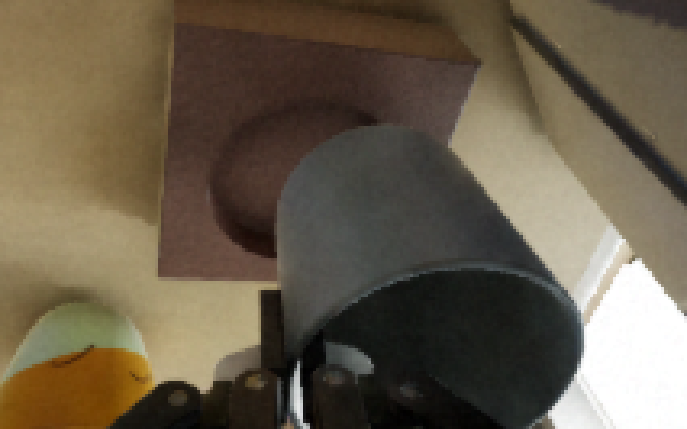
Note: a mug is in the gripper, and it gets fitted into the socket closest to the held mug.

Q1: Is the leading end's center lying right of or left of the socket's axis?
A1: right

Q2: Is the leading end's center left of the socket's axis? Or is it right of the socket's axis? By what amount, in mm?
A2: right, 23 mm

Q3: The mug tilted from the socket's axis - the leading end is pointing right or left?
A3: right

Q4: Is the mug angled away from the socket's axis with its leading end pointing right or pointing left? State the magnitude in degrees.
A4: right, 2°

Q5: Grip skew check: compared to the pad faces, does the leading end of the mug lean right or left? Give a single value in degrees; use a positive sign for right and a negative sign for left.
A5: -3

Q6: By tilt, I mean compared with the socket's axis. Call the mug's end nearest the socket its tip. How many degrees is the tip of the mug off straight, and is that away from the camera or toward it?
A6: 5°, away from the camera

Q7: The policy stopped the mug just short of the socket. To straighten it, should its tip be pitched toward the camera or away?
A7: Its tip should be pitched toward the camera.
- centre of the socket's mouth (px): (305, 187)
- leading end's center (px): (373, 212)
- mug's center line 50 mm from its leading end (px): (403, 293)
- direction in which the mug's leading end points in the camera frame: [-0.11, -0.60, 0.79]
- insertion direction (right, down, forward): [-0.17, -0.65, 0.74]
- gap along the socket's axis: 29 mm
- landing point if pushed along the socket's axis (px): (356, 171)
